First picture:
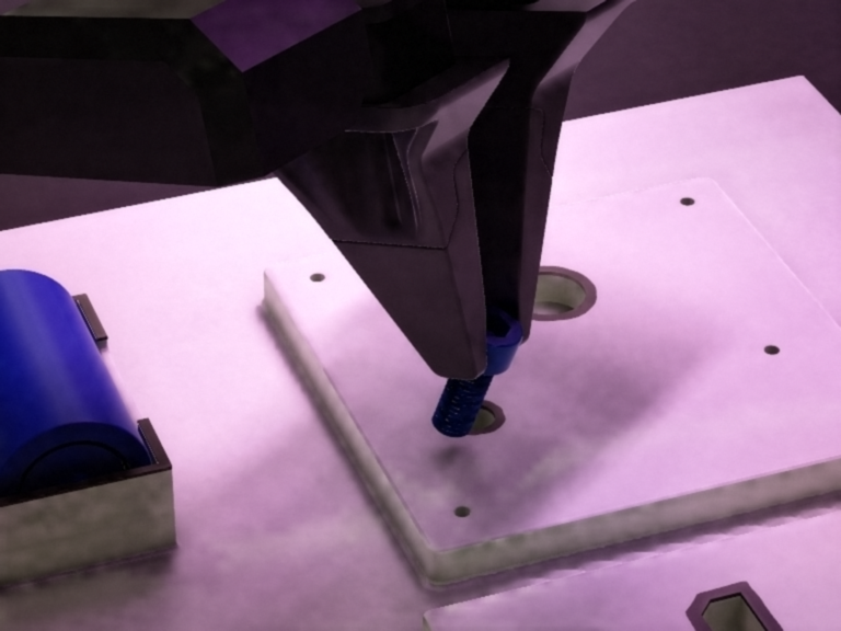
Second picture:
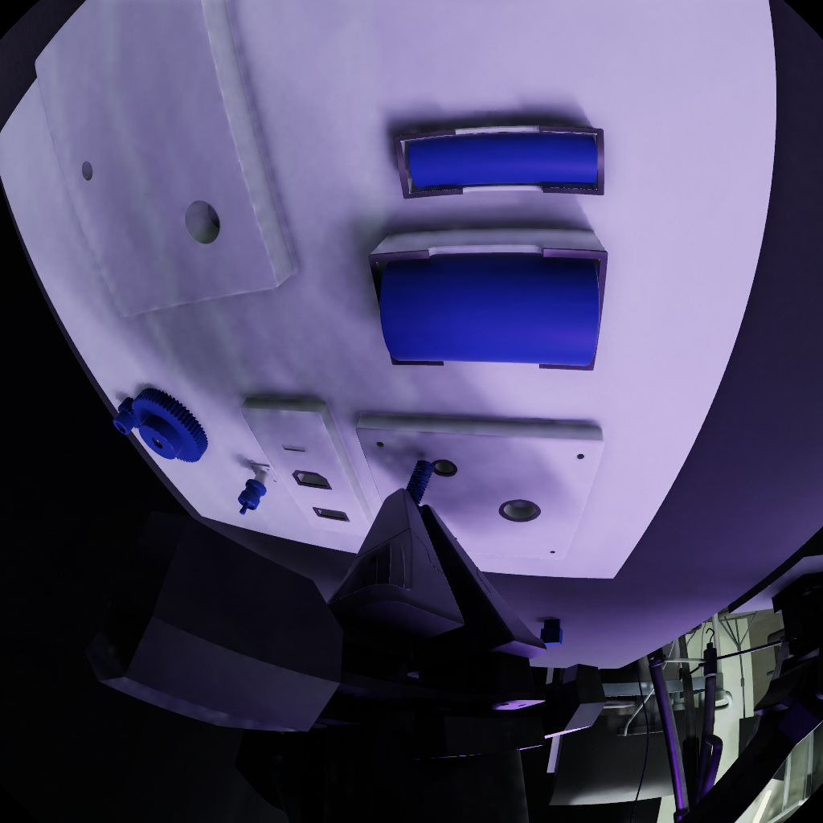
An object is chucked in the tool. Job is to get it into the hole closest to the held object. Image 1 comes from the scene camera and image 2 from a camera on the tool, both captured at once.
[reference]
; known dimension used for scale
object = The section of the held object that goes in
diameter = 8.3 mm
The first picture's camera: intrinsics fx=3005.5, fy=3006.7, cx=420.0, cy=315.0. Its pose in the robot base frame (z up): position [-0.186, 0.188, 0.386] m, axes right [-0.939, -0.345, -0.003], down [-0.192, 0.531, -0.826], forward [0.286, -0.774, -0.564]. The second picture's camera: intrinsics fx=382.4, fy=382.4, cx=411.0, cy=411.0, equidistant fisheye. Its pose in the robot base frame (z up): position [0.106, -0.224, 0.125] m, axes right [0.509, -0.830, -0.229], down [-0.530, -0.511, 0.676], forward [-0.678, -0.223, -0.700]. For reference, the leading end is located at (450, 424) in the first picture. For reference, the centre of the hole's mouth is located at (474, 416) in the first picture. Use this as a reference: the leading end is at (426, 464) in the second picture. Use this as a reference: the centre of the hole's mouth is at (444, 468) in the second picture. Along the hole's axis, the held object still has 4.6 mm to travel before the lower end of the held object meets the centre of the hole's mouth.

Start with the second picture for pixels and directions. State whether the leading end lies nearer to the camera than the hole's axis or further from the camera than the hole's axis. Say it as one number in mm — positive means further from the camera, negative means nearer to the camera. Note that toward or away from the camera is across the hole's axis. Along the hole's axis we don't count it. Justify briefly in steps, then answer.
The second picture: leading end at (426, 464), hole at (444, 468)
The first picture: leading end at (450, 424), hole at (474, 416)
Let g be the gap along the axis, d the offset away from the second picture's camera, and s the offset to the right in the second picture
s ≈ -8.5 mm
In the second picture it looks 0.0 mm out along the axis: 0.79 g + 0.61 d + 0.02 s = 0.0
In the first picture it looks -4.7 mm across the axis (right is positive): 0.99 d - 0.12 s = -4.7
Solving: g = 4.7 mm, d = -5.8 mm
Answer: -5.8
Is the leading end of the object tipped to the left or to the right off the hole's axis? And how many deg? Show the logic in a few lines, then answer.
Leading end at (426, 464)
10 mm back along its center line: (417, 483)
If it were straight, that would be at (421, 481)
The difference has a component of 3.0 px to the left
At about 2.29 px/mm, that's 3.0 / 2.29 = 1.3 mm
Its tail end leans asin(1.3 / 10) = 7° that way, so its leading end points to the right
Answer: Right, 7°
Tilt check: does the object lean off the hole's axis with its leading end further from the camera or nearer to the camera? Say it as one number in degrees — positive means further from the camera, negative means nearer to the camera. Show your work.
If it were straight, the object would be seen about 53° from end-on
It's seen about 69° from end-on
Its tail end leans 69 - 53 = 16° further from the camera, so its leading end points nearer to the camera
Answer: -16
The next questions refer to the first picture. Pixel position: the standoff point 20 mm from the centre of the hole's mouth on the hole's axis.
(474, 337)
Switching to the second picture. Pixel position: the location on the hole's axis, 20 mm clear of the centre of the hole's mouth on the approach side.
(436, 503)
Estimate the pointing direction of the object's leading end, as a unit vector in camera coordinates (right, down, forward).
[0.37, -0.81, 0.45]
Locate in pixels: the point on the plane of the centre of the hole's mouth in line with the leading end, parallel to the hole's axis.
(428, 456)
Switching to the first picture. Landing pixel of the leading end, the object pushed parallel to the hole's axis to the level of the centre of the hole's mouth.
(450, 442)
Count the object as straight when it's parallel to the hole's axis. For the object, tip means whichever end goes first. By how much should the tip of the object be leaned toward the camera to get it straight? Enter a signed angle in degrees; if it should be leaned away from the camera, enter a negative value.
6°
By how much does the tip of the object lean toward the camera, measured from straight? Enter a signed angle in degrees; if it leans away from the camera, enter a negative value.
-6°
